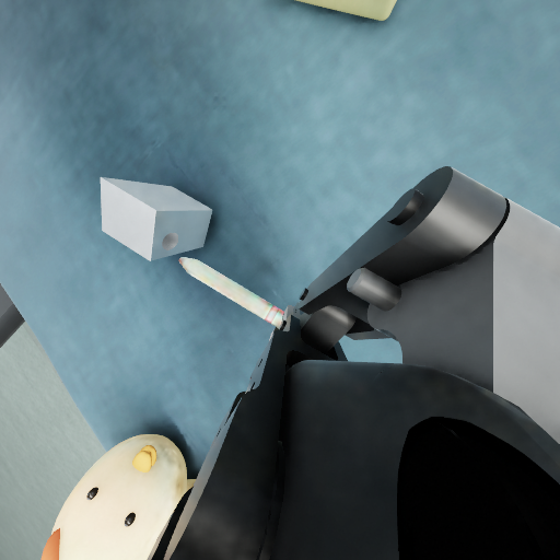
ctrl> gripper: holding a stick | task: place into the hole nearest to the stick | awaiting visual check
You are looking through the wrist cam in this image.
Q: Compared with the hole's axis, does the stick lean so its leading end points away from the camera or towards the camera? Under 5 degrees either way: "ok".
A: ok

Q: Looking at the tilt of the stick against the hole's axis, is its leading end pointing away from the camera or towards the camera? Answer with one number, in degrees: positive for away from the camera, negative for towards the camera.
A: -1

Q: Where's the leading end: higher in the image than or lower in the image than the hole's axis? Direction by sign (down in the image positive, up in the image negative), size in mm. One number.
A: 7.3

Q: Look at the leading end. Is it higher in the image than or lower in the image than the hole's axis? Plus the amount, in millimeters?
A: Lower, 7.3 mm

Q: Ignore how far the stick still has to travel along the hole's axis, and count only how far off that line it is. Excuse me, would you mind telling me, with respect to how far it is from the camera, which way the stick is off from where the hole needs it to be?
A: Too near the camera

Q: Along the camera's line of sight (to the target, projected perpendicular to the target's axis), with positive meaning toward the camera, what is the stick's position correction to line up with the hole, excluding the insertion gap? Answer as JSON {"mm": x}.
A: {"mm": -8.3}

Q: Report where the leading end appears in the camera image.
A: (180, 259)

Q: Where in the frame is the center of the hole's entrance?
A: (170, 241)

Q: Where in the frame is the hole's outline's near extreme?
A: (164, 237)

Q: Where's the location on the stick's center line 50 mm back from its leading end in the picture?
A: (239, 294)

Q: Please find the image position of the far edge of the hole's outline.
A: (176, 245)

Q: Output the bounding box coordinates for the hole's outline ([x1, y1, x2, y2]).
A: [162, 232, 178, 250]

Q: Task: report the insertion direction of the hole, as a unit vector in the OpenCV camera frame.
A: [-0.86, -0.51, 0.10]

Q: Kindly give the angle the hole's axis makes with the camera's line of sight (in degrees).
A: 52 degrees

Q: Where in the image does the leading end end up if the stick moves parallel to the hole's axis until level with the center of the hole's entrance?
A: (157, 244)

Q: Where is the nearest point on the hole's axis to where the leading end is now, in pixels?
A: (192, 254)

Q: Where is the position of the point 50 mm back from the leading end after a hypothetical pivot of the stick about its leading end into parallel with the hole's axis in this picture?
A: (239, 295)
